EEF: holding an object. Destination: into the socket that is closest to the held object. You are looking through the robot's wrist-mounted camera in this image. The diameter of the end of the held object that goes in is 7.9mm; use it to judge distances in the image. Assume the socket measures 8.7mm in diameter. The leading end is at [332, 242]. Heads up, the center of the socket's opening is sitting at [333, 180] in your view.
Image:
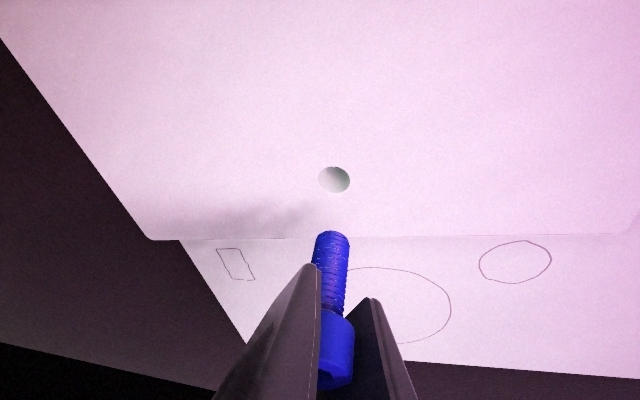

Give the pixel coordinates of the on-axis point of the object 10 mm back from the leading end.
[326, 279]
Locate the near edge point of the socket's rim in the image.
[336, 167]
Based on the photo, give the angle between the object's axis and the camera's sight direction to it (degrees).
48
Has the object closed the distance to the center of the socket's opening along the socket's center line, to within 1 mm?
no
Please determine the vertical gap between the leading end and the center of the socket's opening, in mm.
20.5
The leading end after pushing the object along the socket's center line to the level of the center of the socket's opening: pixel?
[341, 190]
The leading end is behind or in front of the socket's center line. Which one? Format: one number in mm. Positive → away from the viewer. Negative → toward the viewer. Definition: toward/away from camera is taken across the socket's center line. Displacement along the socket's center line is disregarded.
+2.8
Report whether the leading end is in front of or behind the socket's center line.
behind
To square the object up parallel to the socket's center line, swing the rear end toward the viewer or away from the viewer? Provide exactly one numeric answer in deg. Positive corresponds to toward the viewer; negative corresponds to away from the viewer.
+1
